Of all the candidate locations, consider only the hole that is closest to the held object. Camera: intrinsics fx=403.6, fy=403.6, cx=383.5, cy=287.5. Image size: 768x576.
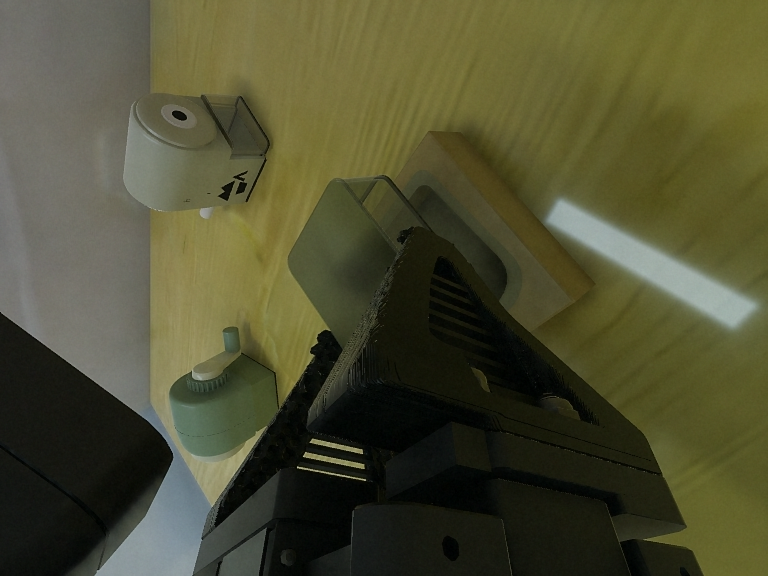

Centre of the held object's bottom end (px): (395, 270)
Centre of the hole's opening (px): (433, 267)
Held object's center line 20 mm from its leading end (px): (359, 283)
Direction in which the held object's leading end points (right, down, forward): [0.64, -0.26, 0.72]
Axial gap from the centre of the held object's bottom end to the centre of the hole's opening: 32.2 mm
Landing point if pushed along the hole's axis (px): (441, 254)
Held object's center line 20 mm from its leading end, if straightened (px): (358, 283)
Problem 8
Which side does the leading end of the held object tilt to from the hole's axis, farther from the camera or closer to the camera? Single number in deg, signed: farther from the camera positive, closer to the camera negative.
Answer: +1
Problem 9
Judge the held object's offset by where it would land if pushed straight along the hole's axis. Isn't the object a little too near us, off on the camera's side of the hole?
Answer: Yes
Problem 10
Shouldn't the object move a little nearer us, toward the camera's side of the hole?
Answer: No
